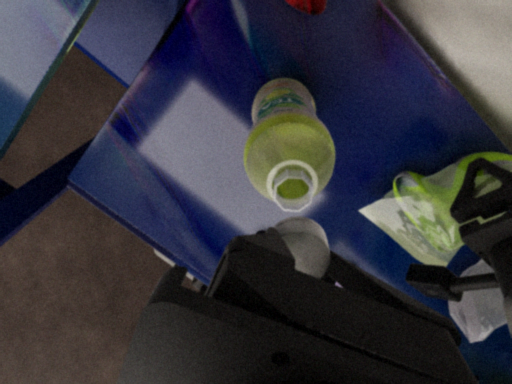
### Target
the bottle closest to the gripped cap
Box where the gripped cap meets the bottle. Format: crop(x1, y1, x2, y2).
crop(220, 150, 350, 280)
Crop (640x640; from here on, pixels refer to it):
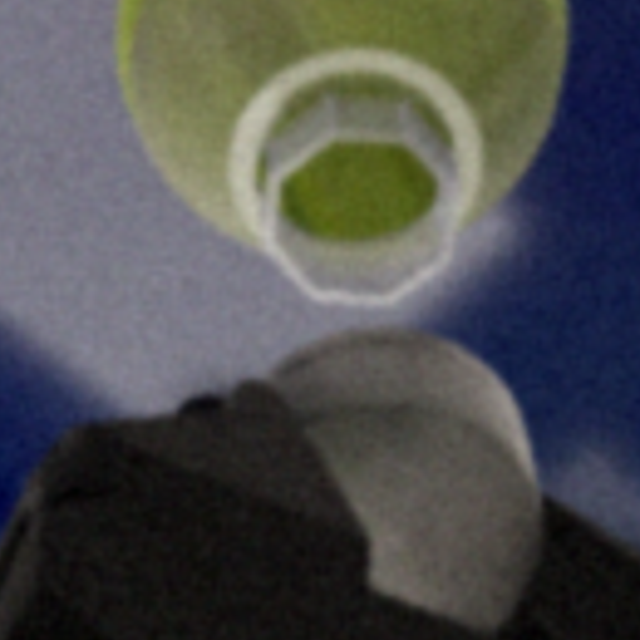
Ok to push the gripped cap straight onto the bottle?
No. Swing the gripped cap's back end 4° away from the camera, pivoting on its leading end. Move the gripped cap 11 mm toward the camera. Then push it straight on.
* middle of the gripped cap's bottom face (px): (378, 459)
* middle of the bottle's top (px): (360, 218)
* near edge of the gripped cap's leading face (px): (366, 327)
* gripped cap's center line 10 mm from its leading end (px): (383, 509)
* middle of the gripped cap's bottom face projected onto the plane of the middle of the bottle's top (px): (364, 302)
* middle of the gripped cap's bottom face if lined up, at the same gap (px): (374, 365)
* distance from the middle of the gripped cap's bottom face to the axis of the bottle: 11 mm
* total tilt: 4°
